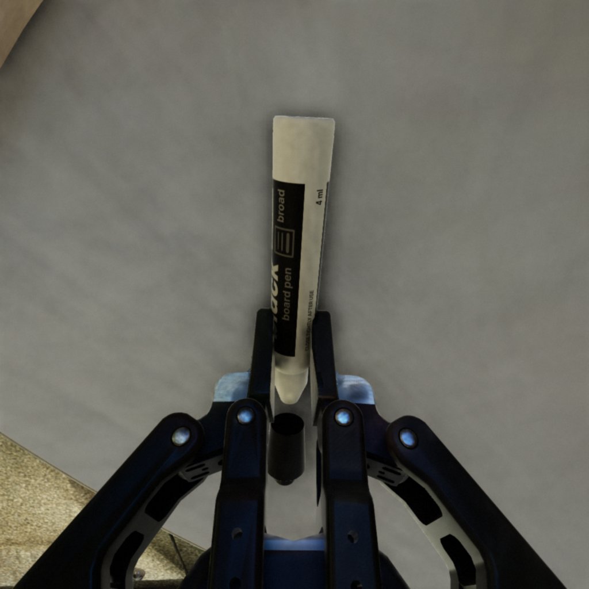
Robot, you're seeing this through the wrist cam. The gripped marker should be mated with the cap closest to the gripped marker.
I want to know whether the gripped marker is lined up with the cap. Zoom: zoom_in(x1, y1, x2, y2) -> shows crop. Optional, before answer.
zoom_in(180, 300, 390, 510)
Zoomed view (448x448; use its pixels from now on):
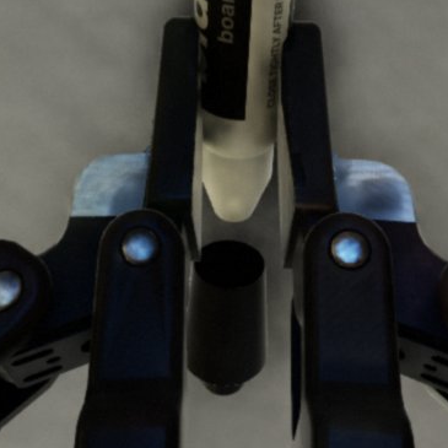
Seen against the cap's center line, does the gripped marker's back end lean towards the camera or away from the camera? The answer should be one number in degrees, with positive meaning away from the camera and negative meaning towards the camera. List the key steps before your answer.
Leading end at (233, 207)
30 mm back along its center line: (240, 86)
If it were straight, that would be at (240, 76)
The difference has a component of 9.0 px towards the camera
At about 2.42 px/mm, that's 9.0 / 2.42 = 3.7 mm
Its back end leans asin(3.7 / 30) = 7° that way, so its leading end points away from the camera
Final answer: -7
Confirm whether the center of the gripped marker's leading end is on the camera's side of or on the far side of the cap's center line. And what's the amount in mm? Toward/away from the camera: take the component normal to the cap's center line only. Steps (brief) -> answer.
Leading end at (233, 207), cap at (229, 264)
Gap along the axis ≈ 10.8 mm
Pushed straight in, it lands at (231, 251)
Its miss has a component of 13.5 px away from the camera
Scale that way ≈ 3.26 px/mm
Offset = 13.5 / 3.26 = 4.1 mm
Final answer: 4.1 mm to the far side
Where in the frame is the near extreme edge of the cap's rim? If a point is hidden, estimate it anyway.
(227, 290)
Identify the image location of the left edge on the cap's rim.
(193, 262)
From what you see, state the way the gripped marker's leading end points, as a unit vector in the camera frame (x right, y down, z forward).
[-0.05, 0.89, 0.46]
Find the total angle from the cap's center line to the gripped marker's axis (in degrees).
7
